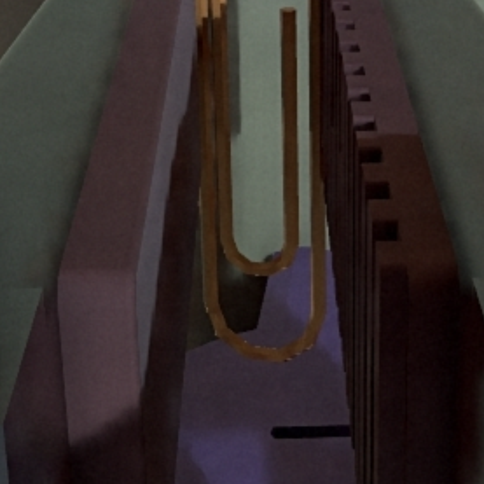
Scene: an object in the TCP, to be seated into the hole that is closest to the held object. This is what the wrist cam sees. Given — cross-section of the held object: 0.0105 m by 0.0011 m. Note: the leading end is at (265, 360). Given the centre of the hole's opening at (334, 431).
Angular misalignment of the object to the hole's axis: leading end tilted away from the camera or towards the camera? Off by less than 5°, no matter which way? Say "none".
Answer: none
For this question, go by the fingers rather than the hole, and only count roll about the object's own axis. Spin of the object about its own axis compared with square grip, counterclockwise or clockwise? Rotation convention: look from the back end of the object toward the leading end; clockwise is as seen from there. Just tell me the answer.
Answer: Clockwise
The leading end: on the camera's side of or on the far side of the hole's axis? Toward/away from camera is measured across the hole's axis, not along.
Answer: Camera's side
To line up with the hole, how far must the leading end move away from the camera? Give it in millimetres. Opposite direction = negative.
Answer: 1.7
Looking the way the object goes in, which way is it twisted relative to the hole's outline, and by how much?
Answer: Clockwise, 16°
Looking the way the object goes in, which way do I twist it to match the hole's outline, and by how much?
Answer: Counterclockwise, 16°
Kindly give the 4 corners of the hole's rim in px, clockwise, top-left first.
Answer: (269, 427), (397, 423), (400, 435), (270, 439)
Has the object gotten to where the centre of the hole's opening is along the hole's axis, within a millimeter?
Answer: No
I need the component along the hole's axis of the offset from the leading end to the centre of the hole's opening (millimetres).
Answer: 8.1 mm
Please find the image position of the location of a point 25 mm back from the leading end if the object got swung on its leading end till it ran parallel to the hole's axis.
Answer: (260, 78)
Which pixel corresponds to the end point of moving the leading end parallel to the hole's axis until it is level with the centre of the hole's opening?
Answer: (266, 442)
